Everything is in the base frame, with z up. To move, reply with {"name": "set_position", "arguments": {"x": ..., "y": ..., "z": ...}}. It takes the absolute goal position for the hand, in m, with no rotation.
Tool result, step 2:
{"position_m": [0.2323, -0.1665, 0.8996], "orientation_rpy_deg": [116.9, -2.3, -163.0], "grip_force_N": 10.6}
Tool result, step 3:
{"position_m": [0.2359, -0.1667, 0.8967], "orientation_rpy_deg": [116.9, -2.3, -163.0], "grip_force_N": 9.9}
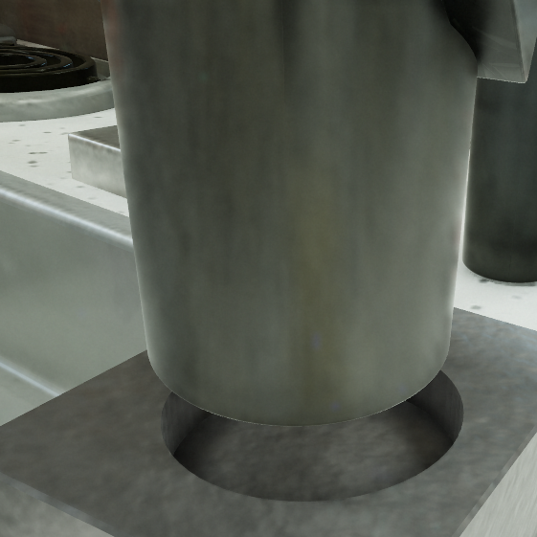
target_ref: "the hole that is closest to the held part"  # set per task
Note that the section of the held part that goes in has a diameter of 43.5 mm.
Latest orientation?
[116.9, -2.3, -163.0]
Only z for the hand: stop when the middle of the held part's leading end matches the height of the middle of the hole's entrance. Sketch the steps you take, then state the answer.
Now at [0.2359, -0.1667, 0.8967]
Move by [0.0000, 0.0000, -0.0121]
x: 0.2359 + 0.0000 = 0.2359
y: -0.1667 + 0.0000 = -0.1667
z: 0.8967 - 0.0121 = 0.8846
Final answer: {"name": "set_position", "arguments": {"x": 0.2359, "y": -0.1667, "z": 0.8846}}
